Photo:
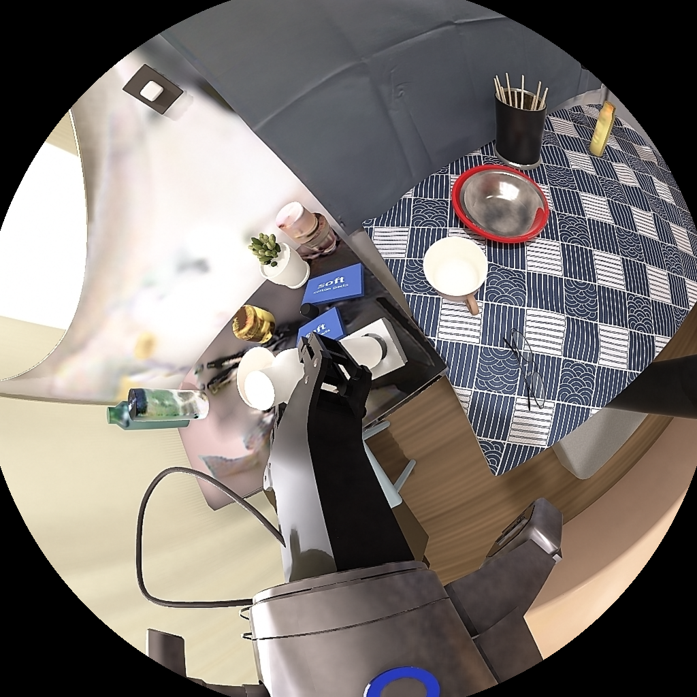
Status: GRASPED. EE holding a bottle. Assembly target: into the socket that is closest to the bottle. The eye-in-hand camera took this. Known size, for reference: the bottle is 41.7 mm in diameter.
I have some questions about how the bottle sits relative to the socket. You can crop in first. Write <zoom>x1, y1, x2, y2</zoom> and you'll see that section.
<zoom>320, 290, 420, 390</zoom>
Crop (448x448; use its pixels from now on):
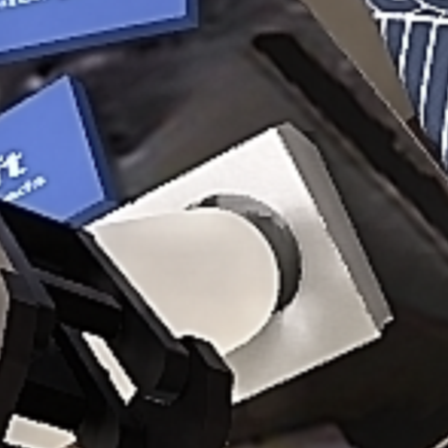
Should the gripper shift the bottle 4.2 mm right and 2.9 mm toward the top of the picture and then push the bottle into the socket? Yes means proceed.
No. Tilt the bottle's rear end 6° right and 3° toward the bottom of the picture, pivoting on its leading end. Then make that move, and slide it straight in.
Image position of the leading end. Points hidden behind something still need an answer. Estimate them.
[209, 279]
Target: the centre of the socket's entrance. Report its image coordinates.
[229, 265]
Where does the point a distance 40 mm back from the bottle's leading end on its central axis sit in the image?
[161, 296]
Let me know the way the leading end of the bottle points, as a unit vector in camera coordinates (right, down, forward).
[0.37, -0.10, 0.92]
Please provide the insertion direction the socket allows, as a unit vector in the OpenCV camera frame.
[0.28, -0.16, 0.95]
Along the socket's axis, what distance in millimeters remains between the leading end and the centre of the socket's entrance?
Unclear when looking along the axis: about 0 to 16 mm. A look from the side would help.
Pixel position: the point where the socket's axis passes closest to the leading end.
[223, 270]
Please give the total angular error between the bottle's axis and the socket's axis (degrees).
6°
